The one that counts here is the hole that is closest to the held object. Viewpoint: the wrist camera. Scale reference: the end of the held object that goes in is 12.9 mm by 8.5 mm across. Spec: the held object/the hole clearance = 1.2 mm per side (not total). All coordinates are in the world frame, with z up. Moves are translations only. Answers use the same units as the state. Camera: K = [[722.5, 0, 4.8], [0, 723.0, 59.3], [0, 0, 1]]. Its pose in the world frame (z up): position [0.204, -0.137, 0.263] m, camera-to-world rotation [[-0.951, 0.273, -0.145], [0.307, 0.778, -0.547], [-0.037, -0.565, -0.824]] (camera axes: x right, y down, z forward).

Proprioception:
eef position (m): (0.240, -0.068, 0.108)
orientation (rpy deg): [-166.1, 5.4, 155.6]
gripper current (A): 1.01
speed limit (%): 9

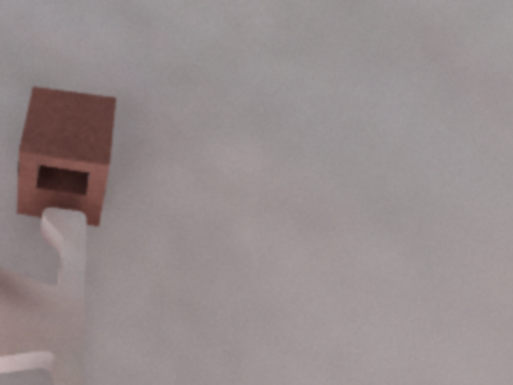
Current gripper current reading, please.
1.01 A
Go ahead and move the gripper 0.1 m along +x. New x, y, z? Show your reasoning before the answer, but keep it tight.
Now at (0.240, -0.068, 0.108)
Move by (0.100, 0.000, 0.000)
x: 0.240 + 0.100 = 0.340
y: -0.068 + 0.000 = -0.068
z: 0.108 + 0.000 = 0.108
Final answer: (0.340, -0.068, 0.108)
